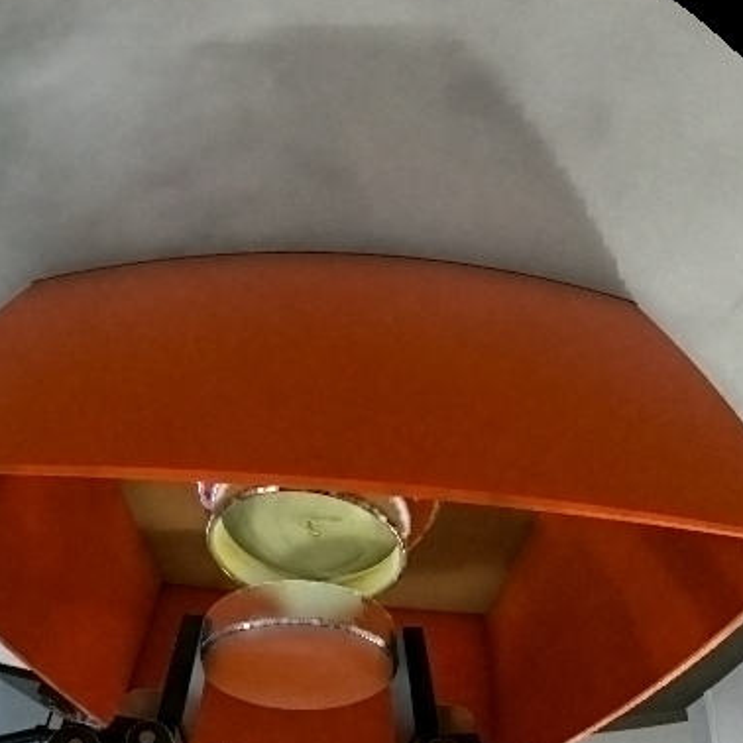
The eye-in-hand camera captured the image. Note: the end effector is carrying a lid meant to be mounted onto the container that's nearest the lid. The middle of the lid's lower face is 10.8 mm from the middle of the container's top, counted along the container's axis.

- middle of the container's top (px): (304, 559)
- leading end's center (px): (298, 638)
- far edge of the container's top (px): (297, 609)
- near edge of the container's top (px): (314, 487)
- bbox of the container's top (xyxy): [205, 487, 406, 610]
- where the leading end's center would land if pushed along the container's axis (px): (303, 609)
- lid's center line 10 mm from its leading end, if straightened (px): (294, 665)
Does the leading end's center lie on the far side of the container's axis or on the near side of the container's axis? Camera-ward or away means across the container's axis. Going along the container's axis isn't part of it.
far side
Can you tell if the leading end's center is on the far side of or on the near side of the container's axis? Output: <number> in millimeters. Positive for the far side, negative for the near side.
29.5
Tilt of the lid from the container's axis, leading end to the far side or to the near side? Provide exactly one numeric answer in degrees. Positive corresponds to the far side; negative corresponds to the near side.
5
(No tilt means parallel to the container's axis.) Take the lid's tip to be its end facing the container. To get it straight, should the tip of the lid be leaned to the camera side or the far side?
Lean it 5° to the camera side.
